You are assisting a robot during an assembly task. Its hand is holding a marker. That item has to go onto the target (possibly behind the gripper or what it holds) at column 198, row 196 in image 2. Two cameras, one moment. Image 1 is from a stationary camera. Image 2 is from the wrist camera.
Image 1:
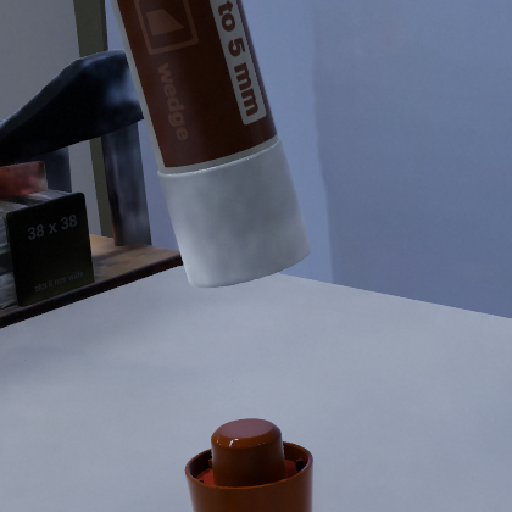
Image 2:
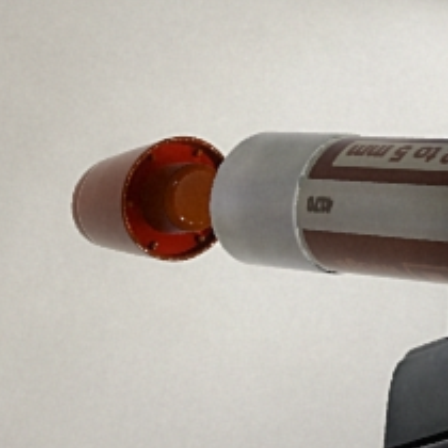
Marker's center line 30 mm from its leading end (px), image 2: (422, 208)
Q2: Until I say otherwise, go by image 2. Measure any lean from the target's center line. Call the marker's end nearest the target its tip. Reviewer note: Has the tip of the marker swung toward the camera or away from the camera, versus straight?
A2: The tip has swung 9° toward the camera.
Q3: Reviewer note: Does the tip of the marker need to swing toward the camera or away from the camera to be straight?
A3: The tip needs to swing 9° away from the camera.
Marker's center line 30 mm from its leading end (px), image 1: (192, 60)
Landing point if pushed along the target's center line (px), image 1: (265, 423)
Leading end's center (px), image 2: (263, 197)
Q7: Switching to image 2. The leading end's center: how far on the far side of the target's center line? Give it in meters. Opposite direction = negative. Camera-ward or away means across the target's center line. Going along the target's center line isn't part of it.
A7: -0.003
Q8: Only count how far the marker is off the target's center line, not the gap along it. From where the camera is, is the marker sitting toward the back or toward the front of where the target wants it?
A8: front
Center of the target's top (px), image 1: (245, 428)
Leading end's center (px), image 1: (250, 266)
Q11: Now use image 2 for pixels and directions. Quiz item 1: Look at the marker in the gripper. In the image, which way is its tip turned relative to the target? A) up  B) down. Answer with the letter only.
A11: A
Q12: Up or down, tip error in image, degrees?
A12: Up 5°
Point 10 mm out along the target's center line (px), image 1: (239, 363)
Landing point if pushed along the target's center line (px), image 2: (179, 202)
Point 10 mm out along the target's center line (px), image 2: (232, 194)
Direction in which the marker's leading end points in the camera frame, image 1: [0.26, 0.92, 0.31]
